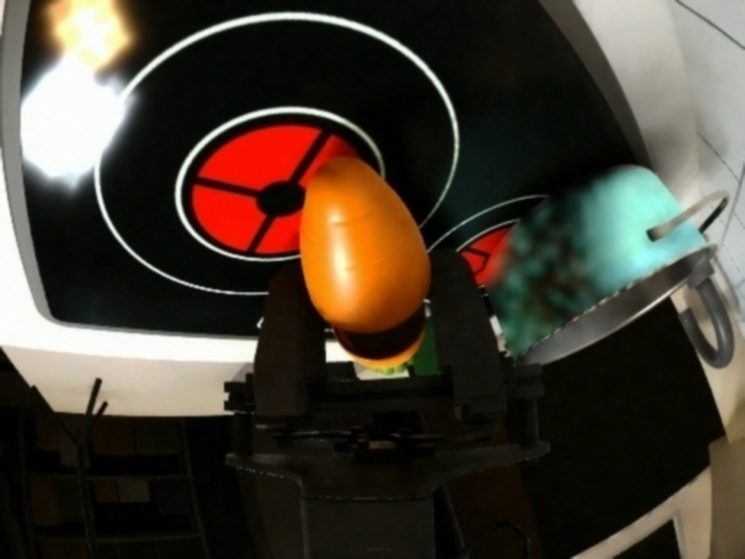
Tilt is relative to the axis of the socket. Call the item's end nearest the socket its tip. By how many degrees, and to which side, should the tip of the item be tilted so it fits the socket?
2° to the right
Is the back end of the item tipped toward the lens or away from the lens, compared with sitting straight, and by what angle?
Away from the lens, 3°
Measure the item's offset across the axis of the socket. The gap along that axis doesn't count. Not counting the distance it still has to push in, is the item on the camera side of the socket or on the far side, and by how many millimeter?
On the camera side, 2 mm.
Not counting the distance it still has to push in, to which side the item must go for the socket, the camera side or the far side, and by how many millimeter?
To the far side, 2 mm.
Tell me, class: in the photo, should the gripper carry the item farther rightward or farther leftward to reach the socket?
It should carry it farther leftward.
